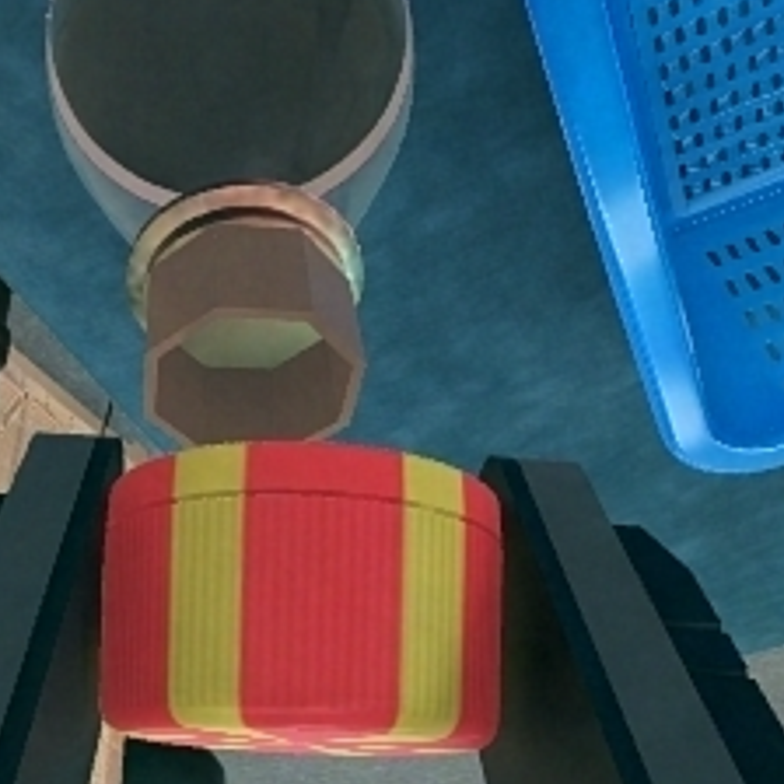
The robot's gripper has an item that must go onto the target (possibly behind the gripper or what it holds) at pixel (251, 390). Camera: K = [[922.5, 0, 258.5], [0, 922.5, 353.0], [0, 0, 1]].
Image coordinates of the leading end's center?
(301, 508)
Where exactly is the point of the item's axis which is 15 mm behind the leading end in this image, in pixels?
(297, 700)
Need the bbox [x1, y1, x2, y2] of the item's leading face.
[109, 438, 497, 555]
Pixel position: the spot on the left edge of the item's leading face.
(112, 502)
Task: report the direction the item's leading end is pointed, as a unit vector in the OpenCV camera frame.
[0.04, -0.90, 0.44]
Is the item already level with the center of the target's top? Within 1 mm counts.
no
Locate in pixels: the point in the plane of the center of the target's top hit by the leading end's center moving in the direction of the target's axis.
(280, 302)
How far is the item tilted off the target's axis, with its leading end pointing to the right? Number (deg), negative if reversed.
7
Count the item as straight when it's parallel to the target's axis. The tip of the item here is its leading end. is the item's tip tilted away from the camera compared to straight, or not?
no
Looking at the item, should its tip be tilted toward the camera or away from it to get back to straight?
away
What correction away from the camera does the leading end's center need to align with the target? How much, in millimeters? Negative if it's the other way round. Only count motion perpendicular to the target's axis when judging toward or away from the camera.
13
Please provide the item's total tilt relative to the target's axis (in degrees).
21°
